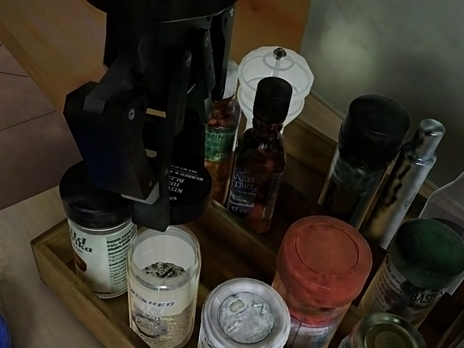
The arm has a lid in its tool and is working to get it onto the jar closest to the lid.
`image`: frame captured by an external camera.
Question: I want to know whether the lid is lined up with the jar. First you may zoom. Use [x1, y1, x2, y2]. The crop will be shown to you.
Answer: [80, 138, 290, 348]
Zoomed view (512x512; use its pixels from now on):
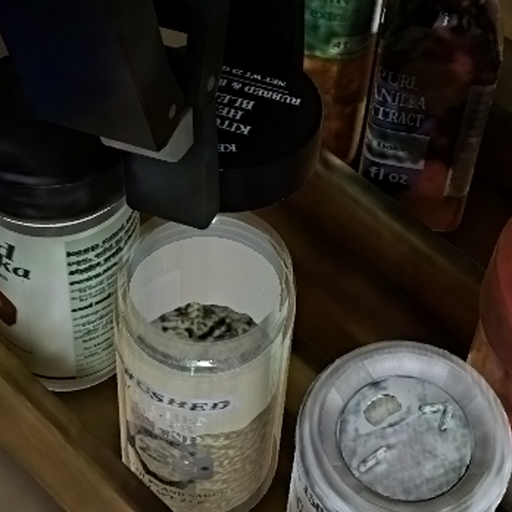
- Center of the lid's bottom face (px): (221, 143)
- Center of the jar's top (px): (206, 271)
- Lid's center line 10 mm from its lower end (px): (223, 113)
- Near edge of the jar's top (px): (203, 347)
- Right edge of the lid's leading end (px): (319, 147)
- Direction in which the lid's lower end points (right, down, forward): [-0.12, 0.77, 0.63]
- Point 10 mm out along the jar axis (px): (206, 247)
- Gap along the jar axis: 24 mm
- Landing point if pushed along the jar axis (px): (219, 203)
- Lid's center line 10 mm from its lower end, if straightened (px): (222, 117)
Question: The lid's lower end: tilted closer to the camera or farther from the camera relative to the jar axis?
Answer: Closer
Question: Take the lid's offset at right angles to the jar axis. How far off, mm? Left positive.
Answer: -3 mm
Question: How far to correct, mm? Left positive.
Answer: 3 mm
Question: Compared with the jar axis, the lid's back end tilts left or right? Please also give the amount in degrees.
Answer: 1° right
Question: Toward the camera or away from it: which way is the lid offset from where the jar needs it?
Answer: Away
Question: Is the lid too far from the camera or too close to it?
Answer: Too far from the camera, by 22 mm.
